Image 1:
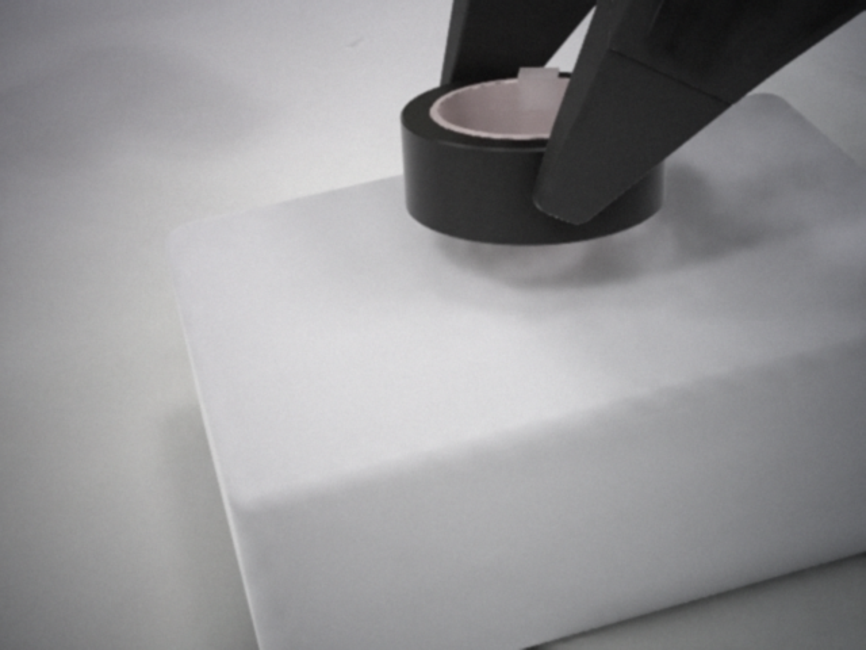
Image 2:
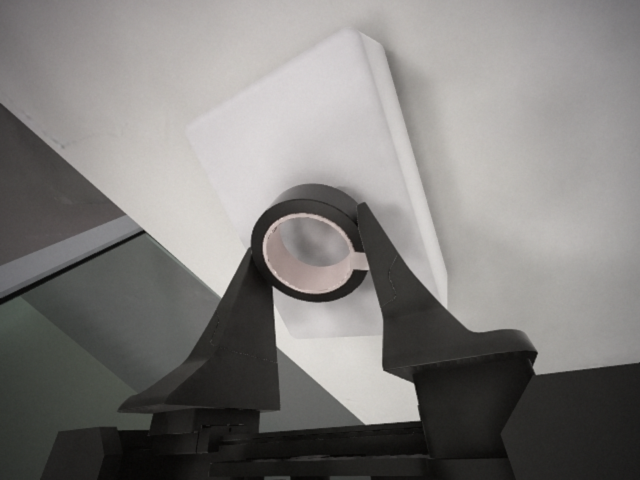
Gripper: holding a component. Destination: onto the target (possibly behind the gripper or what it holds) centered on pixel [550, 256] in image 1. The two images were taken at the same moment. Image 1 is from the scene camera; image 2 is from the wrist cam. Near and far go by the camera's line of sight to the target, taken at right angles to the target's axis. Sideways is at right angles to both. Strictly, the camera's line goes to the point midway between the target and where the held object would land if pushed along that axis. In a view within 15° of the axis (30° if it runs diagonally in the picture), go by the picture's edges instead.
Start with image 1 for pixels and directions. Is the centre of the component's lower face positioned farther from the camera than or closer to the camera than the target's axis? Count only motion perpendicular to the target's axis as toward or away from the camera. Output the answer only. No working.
farther
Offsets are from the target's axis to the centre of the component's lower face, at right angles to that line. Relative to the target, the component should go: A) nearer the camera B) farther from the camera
A
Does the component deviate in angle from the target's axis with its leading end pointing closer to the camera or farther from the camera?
closer
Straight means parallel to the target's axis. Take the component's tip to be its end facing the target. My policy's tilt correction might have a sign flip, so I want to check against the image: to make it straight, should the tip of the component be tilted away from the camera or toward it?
The tip should be tilted away from the camera.
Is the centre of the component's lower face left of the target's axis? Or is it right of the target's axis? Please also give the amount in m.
0.0024 m left
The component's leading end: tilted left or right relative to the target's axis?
left
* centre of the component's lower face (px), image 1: [534, 199]
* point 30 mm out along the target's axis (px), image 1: [540, 127]
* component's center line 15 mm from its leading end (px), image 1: [532, 130]
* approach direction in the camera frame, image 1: [0.11, 0.82, 0.56]
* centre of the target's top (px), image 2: [312, 230]
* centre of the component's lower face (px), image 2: [316, 235]
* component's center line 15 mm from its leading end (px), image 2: [310, 250]
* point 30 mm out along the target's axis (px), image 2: [288, 257]
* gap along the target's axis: 0.0102 m
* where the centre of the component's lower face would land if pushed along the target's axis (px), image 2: [323, 226]
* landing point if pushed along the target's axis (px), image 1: [537, 241]
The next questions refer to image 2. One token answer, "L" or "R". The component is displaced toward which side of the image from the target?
R
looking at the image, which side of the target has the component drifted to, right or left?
right
